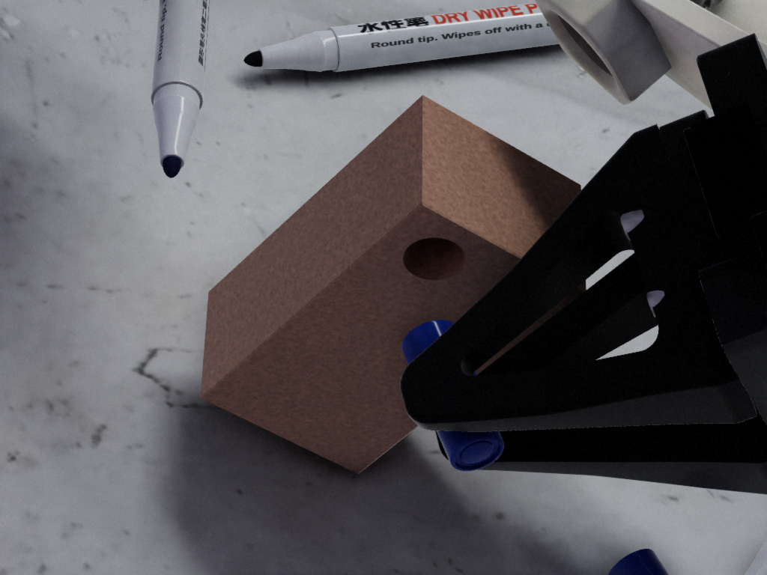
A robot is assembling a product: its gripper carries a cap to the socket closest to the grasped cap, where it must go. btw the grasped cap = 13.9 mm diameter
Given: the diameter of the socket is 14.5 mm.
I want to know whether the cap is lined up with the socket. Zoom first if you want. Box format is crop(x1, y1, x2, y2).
crop(260, 230, 580, 550)
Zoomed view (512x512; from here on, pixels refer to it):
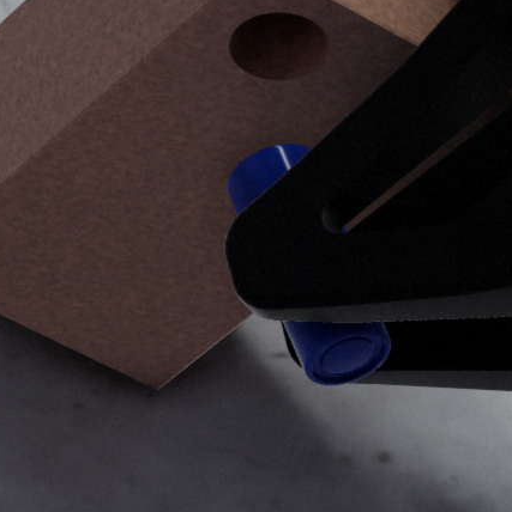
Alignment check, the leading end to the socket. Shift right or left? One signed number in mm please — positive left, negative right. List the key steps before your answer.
Leading end at (271, 174), socket at (279, 46)
Gap along the axis ≈ 15.4 mm
Pushed straight in, it lands at (272, 95)
Its miss has a component of 7.1 px left
Scale that way ≈ 6.85 px/mm
Offset = 7.1 / 6.85 = 1.0 mm
So: -1.0
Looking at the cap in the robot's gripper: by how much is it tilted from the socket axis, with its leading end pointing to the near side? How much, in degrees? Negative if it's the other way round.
4
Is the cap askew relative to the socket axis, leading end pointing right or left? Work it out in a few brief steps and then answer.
Leading end at (271, 174)
30 mm back along its center line: (339, 336)
If it were straight, that would be at (271, 335)
The difference has a component of 68.1 px right
At about 7.14 px/mm, that's 68.1 / 7.14 = 9.5 mm
Its back end leans asin(9.5 / 30) = 18° that way, so its leading end points left
So: Left
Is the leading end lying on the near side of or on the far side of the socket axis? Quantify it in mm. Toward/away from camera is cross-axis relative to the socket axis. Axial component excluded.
Far side, 10.5 mm
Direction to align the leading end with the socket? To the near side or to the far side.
Near side
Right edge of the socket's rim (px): (329, 46)
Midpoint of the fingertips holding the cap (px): (278, 302)
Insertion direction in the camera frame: [0.01, -0.74, 0.67]
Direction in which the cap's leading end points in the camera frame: [-0.31, -0.75, 0.59]
